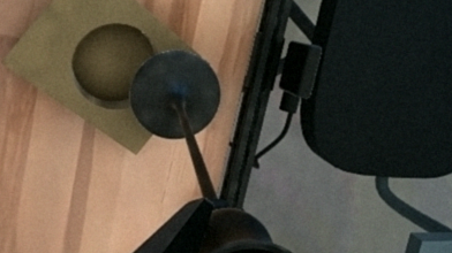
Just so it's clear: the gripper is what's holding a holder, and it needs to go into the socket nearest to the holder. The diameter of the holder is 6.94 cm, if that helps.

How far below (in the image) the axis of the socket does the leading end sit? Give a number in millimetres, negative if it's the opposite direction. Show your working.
Leading end at (175,94), socket at (117,67)
Gap along the axis ≈ 33.2 mm
Pushed straight in, it lands at (166,86)
Its miss has a component of 21.5 px down in the image
Scale that way ≈ 1.19 px/mm
Offset = 21.5 / 1.19 = 18.1 mm
So: 18.1

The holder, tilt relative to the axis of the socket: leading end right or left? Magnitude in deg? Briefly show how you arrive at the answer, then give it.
Leading end at (175,94)
50 mm back along its center line: (181,111)
If it were straight, that would be at (192,112)
The difference has a component of 11.1 px left
At about 1.49 px/mm, that's 11.1 / 1.49 = 7.4 mm
Its back end leans asin(7.4 / 50) = 9° that way, so its leading end points right
So: right, 9°

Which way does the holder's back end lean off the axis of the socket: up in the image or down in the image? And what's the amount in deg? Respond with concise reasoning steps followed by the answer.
Leading end at (175,94)
50 mm back along its center line: (181,111)
If it were straight, that would be at (192,112)
The difference has a component of 1.3 px up in the image
At about 1.47 px/mm, that's 1.3 / 1.47 = 0.9 mm
Its back end leans asin(0.9 / 50) = 1° that way, so its leading end points down in the image
So: up, 1°

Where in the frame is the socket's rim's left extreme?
(71,69)

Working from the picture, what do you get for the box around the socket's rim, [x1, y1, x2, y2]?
[71, 23, 160, 109]

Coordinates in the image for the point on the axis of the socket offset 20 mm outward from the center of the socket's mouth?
(119,71)

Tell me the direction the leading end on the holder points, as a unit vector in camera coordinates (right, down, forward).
[-0.15, -0.19, 0.97]

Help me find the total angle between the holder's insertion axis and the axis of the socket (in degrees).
9°
